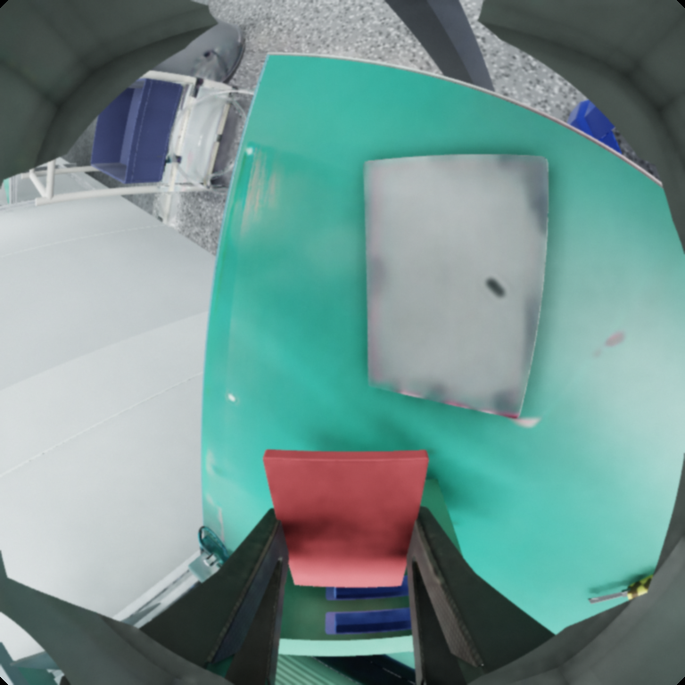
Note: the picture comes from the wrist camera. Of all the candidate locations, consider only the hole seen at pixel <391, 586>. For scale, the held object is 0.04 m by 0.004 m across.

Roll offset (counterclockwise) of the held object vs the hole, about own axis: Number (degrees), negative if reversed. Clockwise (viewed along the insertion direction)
-2.7
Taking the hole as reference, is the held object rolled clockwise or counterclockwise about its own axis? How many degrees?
clockwise, 2.7°
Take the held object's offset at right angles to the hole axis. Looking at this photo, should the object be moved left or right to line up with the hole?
It should be moved right.
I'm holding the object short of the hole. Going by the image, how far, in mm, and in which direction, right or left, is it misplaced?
17 mm, left
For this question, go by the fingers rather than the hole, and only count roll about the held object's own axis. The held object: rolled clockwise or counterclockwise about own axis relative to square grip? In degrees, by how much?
clockwise, 0.6°
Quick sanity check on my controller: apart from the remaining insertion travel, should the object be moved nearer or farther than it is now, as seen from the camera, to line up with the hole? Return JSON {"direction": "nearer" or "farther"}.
{"direction": "farther"}
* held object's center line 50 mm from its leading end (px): (346,503)
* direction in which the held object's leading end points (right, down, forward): [0.02, 0.93, 0.37]
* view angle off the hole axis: 26.5°
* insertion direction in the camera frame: [0.02, 0.93, 0.37]
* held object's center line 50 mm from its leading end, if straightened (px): (345,503)
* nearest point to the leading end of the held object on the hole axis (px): (393,581)
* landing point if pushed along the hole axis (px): (348,589)
